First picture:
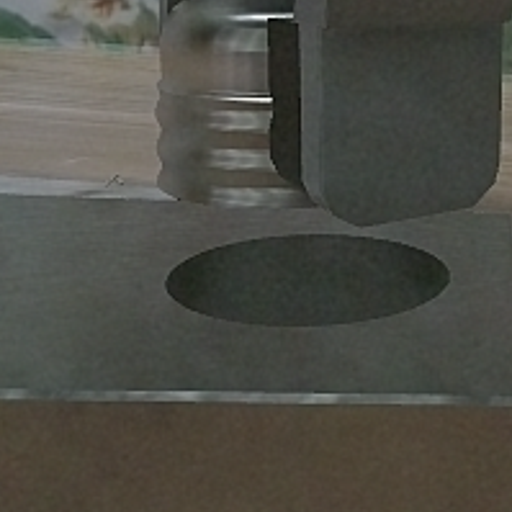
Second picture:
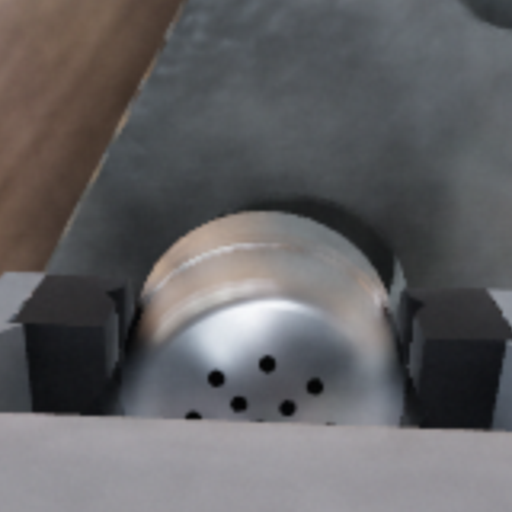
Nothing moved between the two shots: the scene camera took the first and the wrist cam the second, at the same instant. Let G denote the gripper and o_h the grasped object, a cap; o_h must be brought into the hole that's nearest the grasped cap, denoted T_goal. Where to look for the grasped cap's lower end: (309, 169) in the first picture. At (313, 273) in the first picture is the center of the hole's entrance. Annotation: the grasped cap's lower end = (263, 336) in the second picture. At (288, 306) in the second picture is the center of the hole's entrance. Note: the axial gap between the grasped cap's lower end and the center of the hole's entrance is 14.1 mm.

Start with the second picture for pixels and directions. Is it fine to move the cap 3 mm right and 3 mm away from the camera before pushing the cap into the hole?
No. Swing the cap's tail end 4 degrees away from the camera, pivoting on its leading end. Then make that move, and push it straight in.
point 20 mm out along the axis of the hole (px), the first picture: (321, 114)
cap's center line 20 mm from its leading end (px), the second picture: (261, 415)
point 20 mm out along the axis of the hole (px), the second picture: (289, 378)
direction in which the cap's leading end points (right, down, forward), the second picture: [0.02, -0.43, 0.90]
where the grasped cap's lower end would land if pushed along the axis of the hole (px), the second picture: (265, 289)
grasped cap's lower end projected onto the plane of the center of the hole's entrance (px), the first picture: (303, 285)
